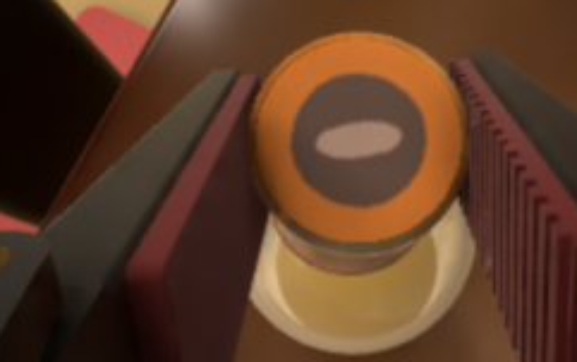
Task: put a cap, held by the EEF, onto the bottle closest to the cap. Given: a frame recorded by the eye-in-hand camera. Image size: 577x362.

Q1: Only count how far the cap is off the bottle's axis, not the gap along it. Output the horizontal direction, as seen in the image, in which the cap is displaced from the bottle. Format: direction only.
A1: right
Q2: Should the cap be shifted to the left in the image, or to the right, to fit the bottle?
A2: It should be shifted to the left.
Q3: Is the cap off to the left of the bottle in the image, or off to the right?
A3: It's off to the right.
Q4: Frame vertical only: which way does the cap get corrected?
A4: Toward the top
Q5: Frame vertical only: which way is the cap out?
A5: Toward the bottom
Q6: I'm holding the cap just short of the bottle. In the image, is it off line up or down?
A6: down
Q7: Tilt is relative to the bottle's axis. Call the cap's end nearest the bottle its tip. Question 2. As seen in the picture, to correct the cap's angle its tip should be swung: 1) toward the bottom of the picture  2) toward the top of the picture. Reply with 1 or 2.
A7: 1
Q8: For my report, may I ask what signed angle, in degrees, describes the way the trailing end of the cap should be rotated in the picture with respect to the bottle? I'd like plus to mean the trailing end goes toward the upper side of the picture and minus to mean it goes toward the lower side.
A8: +5°
